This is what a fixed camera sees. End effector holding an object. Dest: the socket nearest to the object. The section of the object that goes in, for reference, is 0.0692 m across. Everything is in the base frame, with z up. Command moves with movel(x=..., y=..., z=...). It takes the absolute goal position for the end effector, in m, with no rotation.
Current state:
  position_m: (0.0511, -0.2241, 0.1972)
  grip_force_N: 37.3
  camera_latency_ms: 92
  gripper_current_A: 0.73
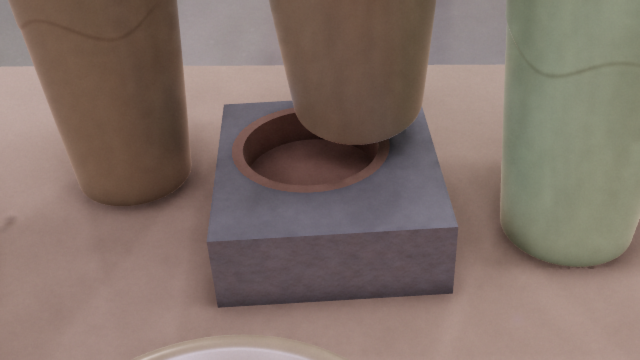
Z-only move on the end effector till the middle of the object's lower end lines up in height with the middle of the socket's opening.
movel(x=0.0511, y=-0.2241, z=0.1773)

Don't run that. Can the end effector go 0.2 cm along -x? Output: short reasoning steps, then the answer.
Now at (0.0511, -0.2241, 0.1972)
Move by (-0.0020, 0.0000, 0.0000)
x: 0.0511 - 0.0020 = 0.0491
y: -0.2241 + 0.0000 = -0.2241
z: 0.1972 + 0.0000 = 0.1972
So: movel(x=0.0491, y=-0.2241, z=0.1972)
